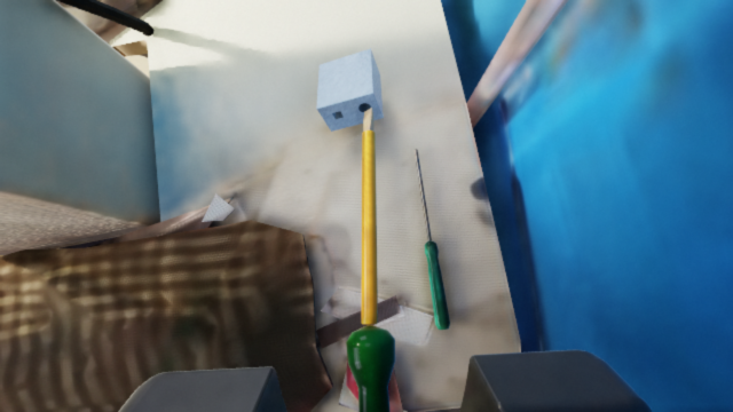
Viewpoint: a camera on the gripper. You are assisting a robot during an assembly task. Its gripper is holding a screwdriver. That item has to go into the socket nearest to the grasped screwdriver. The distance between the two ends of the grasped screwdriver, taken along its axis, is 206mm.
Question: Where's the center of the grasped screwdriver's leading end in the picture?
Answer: [368, 110]

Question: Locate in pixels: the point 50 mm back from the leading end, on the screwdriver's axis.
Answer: [371, 191]

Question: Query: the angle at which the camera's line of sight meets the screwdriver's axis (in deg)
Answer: 54 degrees

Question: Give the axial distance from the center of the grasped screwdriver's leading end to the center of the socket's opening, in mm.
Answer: 4.9 mm

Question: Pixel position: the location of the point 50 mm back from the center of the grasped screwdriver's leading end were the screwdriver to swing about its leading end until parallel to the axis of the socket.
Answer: [371, 184]

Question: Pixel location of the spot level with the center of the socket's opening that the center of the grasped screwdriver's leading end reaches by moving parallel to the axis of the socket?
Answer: [368, 103]

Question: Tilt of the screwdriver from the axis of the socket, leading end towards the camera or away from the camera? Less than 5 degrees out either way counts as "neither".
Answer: towards

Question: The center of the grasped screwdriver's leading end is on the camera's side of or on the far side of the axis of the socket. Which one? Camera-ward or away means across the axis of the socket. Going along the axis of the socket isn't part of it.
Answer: camera's side
